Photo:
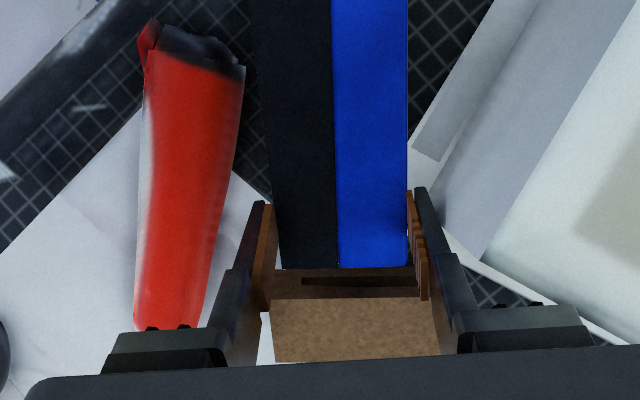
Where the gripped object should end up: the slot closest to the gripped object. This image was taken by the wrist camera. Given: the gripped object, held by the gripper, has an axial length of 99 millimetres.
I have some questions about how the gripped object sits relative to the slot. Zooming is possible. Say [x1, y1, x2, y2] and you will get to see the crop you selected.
[140, 0, 520, 380]
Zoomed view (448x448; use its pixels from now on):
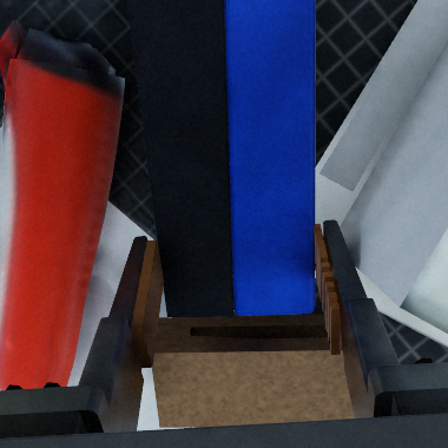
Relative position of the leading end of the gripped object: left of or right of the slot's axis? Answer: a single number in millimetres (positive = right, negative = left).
-7.6
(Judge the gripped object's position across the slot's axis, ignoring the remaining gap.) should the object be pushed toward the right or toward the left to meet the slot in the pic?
toward the right
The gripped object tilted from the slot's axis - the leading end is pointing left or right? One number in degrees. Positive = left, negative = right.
-1
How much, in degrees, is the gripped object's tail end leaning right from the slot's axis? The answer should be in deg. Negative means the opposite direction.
-1
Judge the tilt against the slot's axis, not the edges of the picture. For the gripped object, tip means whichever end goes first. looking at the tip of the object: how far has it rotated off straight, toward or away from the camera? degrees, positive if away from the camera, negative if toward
-5°
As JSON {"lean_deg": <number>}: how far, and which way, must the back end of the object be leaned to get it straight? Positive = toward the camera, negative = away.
{"lean_deg": 5}
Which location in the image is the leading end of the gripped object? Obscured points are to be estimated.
x=239, y=315
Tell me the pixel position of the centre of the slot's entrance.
x=263, y=332
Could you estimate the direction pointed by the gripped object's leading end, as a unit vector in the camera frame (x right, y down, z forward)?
[0.06, 0.92, 0.40]
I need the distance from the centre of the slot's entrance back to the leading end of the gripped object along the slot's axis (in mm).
7.5
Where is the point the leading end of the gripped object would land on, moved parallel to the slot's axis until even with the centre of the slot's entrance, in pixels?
x=239, y=333
